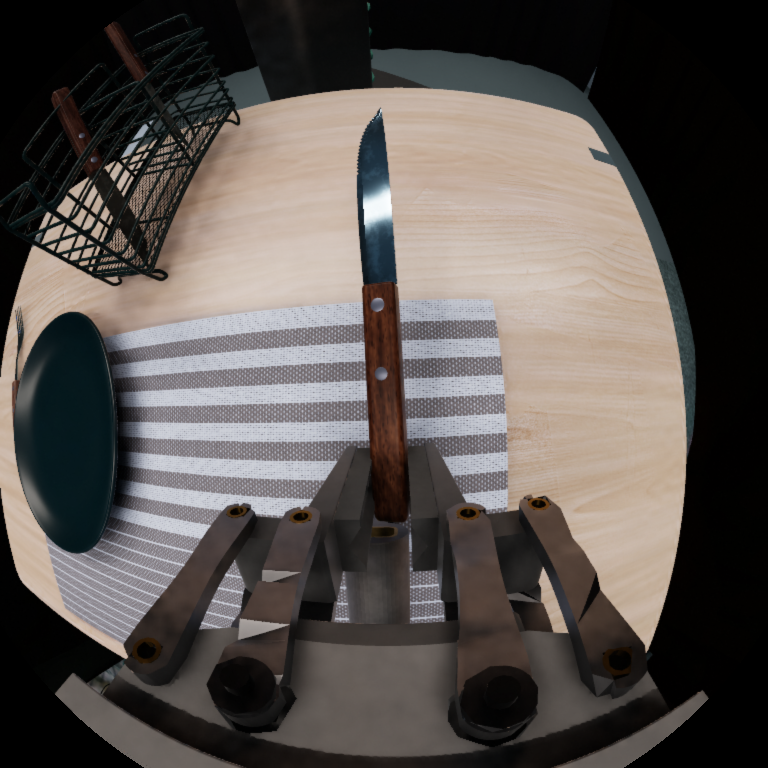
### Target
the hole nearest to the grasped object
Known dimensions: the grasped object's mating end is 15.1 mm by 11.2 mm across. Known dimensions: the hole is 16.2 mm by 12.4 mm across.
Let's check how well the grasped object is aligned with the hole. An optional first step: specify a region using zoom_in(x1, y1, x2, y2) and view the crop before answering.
zoom_in(300, 420, 500, 620)
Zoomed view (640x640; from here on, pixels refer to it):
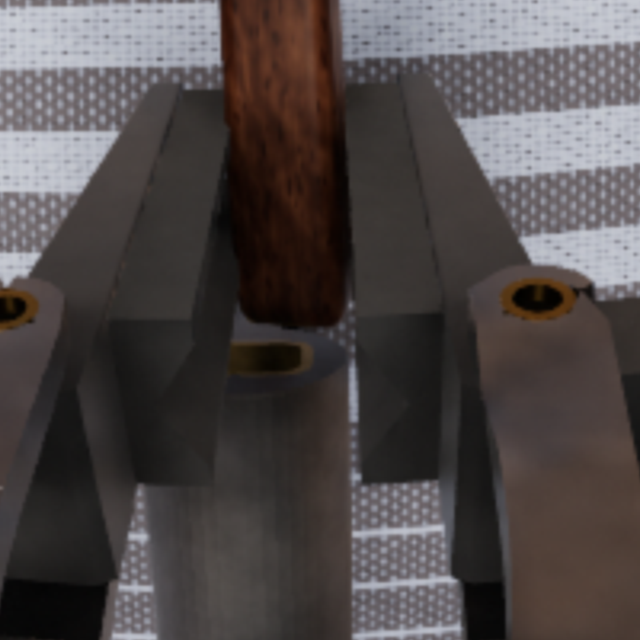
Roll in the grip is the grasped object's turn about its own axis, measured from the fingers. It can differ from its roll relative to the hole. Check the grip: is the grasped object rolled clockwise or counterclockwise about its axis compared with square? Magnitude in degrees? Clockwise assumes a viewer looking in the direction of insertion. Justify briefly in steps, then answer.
Across its leading end, its midline runs from [248, 314] to [346, 321]
Square in the fingers, that would run from [246, 319] to [347, 316]
So it's rolled about 13° clockwise
Answer: 13 degrees clockwise
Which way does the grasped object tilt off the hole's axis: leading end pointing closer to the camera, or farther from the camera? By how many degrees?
8 degrees farther
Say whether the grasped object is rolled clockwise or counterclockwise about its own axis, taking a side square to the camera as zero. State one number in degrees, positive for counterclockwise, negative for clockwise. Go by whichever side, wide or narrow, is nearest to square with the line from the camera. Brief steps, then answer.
Across its leading end, its midline runs from [248, 314] to [346, 321]
Square to the camera, that would run from [246, 320] to [347, 315]
So it's rolled about 16° clockwise
Answer: -16
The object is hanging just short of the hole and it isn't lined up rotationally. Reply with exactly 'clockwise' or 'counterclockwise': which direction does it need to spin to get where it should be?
counterclockwise
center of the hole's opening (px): [242, 357]
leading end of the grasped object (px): [296, 318]
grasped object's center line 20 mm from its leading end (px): [289, 181]
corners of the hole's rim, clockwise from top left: [188, 343], [302, 342], [300, 372], [176, 372]
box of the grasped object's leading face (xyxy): [243, 302, 349, 334]
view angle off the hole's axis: 71 degrees
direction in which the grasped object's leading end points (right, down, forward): [0.05, 1.00, 0.01]
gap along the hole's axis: 5.6 mm
